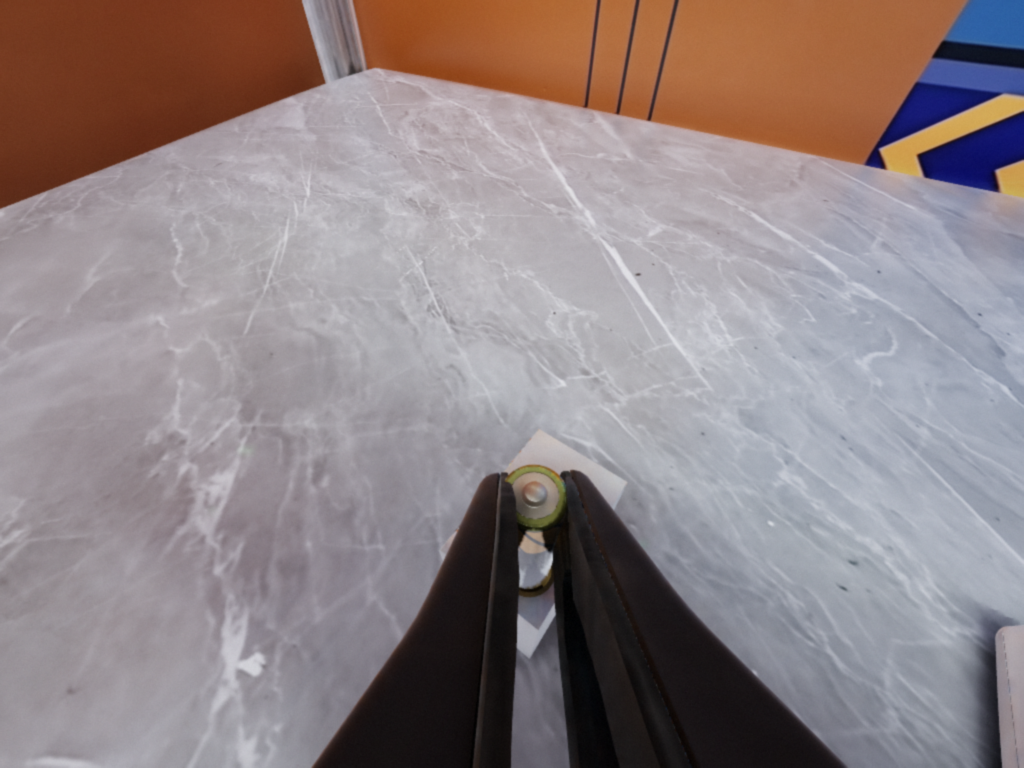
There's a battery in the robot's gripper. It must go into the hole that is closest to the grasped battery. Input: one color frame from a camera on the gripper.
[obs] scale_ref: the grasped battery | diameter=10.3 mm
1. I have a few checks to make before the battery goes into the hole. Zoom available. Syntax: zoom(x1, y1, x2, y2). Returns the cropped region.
zoom(440, 490, 600, 650)
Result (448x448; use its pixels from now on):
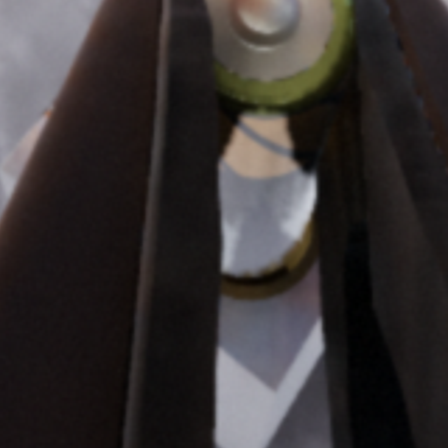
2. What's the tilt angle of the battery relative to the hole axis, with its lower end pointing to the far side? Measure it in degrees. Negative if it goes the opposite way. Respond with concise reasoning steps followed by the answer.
If it were straight, the battery would be seen about 16° from end-on
It's seen about 13° from end-on
Its tail end leans 16 - 13 = 3° to the near side, so its lower end points to the far side
=> 3
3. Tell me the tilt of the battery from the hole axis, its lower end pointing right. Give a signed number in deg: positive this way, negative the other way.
0
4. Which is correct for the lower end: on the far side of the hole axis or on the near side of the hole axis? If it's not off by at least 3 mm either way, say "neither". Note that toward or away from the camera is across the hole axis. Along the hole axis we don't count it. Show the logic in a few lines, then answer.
Lower end at x=245, y=211, hole at x=248, y=216
Gap along the axis ≈ 2.4 mm
Pushed straight in, it lands at x=245, y=220
Its miss has a component of 4.6 px to the near side
Scale that way ≈ 12.39 px/mm
Offset = 4.6 / 12.39 = 0.4 mm
=> neither
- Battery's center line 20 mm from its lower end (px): x=252, y=141
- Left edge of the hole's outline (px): x=185, y=205
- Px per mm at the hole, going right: 11.8
